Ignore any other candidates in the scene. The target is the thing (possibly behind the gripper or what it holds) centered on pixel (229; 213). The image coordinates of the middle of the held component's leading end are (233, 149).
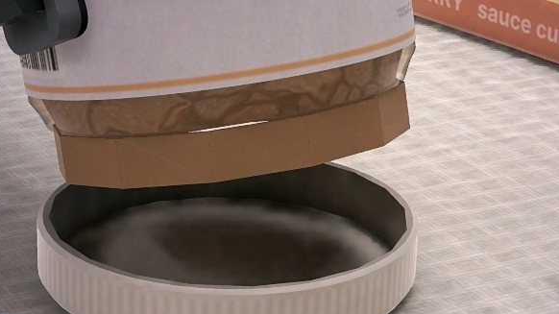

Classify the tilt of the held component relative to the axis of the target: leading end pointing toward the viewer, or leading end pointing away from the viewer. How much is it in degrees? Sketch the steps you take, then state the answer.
If it were straight, the held component would be seen about 69° from end-on
It's seen about 81° from end-on
Its top leans 81 - 69 = 12° away from the viewer, so its leading end points toward the viewer
Answer: toward, 12 deg

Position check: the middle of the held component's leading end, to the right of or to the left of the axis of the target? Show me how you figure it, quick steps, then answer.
Leading end at (233, 149), target at (229, 213)
Gap along the axis ≈ 14.4 mm
Pushed straight in, it lands at (232, 211)
Its miss has a component of 3.0 px to the right
Scale that way ≈ 4.61 px/mm
Offset = 3.0 / 4.61 = 0.7 mm
Answer: right

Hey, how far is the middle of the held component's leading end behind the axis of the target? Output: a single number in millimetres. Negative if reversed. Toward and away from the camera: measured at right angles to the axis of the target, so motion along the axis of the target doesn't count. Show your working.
Leading end at (233, 149), target at (229, 213)
Gap along the axis ≈ 14.4 mm
Pushed straight in, it lands at (232, 211)
Its miss has a component of 1.7 px away from the viewer
Scale that way ≈ 1.74 px/mm
Offset = 1.7 / 1.74 = 1.0 mm
Answer: 1.0

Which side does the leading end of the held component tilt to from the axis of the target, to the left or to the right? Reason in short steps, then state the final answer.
Leading end at (233, 149)
30 mm back along its center line: (214, 10)
If it were straight, that would be at (237, 15)
The difference has a component of 23.1 px to the left
At about 4.76 px/mm, that's 23.1 / 4.76 = 4.9 mm
Its top leans asin(4.9 / 30) = 9° that way, so its leading end points to the right
Answer: right
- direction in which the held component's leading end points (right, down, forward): [0.13, 0.97, 0.19]
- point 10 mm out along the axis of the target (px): (230, 170)
